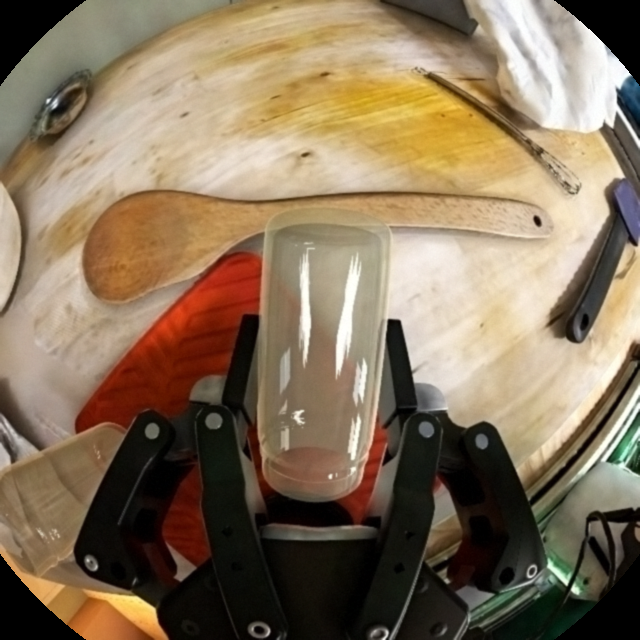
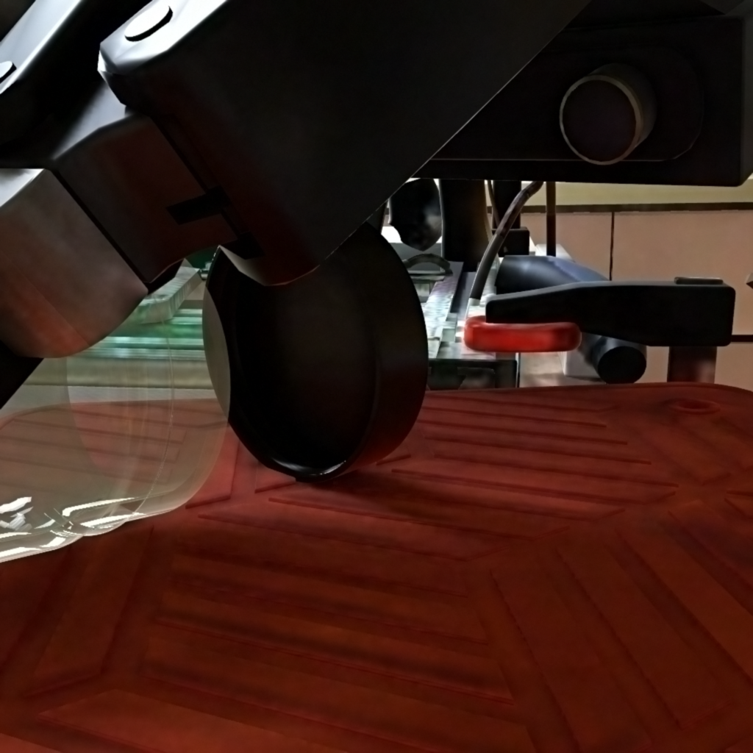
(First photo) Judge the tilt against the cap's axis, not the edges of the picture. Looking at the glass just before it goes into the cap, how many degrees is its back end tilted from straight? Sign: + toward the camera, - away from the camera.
+8.3°
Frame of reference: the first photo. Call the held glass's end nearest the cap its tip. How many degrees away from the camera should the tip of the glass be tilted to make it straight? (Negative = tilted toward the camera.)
-8.3°
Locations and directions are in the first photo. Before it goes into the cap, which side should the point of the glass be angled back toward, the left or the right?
It should be angled back toward the left.
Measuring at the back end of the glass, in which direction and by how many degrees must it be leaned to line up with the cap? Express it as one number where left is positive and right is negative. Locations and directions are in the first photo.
-4.7°
